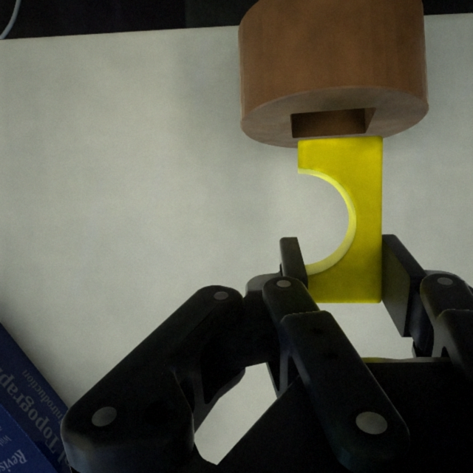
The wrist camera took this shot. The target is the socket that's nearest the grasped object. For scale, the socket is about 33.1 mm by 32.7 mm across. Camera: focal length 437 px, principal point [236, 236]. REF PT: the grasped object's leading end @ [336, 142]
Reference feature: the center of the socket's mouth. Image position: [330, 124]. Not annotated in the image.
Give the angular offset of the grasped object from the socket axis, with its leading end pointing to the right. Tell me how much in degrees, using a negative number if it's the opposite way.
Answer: 2
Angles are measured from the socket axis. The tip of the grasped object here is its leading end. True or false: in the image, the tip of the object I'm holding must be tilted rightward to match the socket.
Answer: False
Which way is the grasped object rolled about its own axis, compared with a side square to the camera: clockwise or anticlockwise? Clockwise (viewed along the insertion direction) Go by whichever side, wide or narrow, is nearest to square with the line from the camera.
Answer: Clockwise
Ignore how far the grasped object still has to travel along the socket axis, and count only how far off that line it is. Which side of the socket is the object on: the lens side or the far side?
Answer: the lens side
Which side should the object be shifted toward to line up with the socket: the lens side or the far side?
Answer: the far side
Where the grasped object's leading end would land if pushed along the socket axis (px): [335, 113]
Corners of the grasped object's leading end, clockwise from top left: [297, 138], [383, 134], [369, 145], [297, 148]
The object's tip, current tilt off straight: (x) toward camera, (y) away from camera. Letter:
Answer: x
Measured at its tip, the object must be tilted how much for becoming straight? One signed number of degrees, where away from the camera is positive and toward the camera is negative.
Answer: +8°
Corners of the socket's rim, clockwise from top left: [289, 113], [377, 107], [365, 133], [292, 138]
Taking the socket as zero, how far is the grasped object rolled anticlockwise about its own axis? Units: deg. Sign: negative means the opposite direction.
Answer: -1
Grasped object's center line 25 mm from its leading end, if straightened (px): [339, 206]
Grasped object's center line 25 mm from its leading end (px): [336, 207]
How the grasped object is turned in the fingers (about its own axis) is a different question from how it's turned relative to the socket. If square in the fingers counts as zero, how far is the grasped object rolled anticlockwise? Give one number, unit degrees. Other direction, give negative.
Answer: 6
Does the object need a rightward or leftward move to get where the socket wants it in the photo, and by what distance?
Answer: Leftward, 2.0 mm
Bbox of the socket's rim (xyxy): [289, 107, 377, 138]
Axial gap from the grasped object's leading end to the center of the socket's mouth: 11.4 mm
